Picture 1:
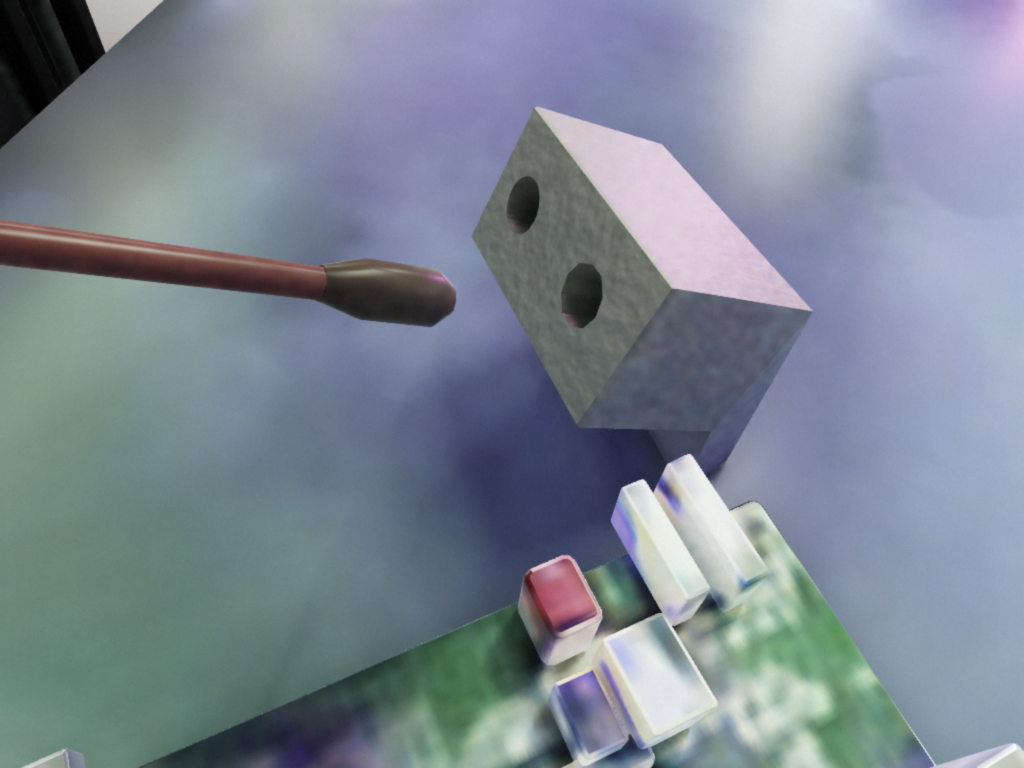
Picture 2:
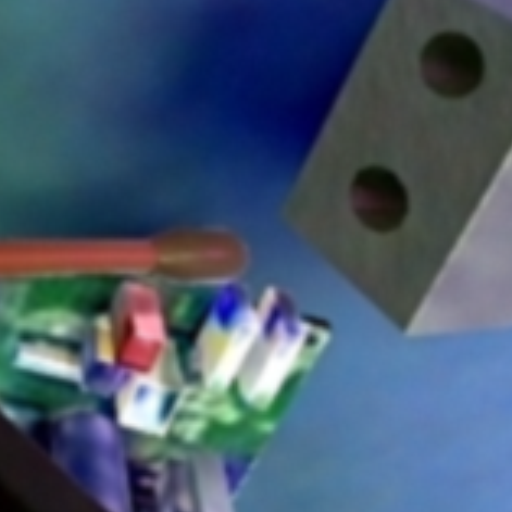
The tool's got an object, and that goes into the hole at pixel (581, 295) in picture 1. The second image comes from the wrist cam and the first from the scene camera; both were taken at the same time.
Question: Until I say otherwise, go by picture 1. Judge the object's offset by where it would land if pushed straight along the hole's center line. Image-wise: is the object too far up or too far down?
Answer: Too far down
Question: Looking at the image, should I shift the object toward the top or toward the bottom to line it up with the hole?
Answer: Shift it toward the top of the image.
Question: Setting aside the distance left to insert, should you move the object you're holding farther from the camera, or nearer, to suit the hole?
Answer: Farther
